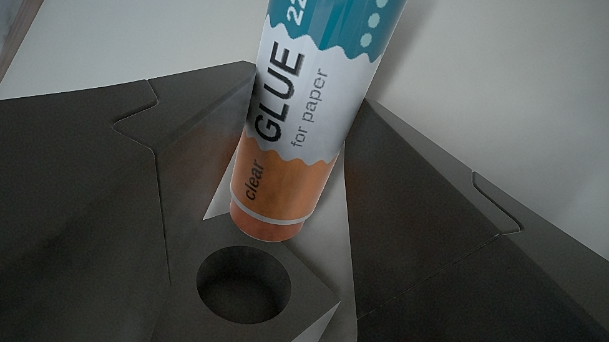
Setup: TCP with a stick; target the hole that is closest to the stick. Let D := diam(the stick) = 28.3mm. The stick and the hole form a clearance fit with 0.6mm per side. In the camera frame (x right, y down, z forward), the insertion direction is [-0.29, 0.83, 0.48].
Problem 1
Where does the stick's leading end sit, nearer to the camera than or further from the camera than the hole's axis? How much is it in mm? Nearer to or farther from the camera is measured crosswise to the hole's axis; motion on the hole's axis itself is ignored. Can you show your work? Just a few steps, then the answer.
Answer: Leading end at (265,217), hole at (245,279)
Gap along the axis ≈ 11.2 mm
Pushed straight in, it lands at (258,240)
Its miss has a component of 40.7 px further from the camera
Scale that way ≈ 2.18 px/mm
Offset = 40.7 / 2.18 = 18.7 mm
=> 18.7 mm further

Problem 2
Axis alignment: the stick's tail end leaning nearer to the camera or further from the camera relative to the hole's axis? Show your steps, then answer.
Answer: Leading end at (265,217)
50 mm back along its center line: (311,78)
If it were straight, that would be at (310,73)
The difference has a component of 3.5 px nearer to the camera
At about 0.68 px/mm, that's 3.5 / 0.68 = 5.1 mm
Its tail end leans asin(5.1 / 50) = 6° that way, so its leading end points further from the camera
=> nearer
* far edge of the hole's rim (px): (255,247)
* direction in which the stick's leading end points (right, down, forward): [-0.29, 0.77, 0.56]
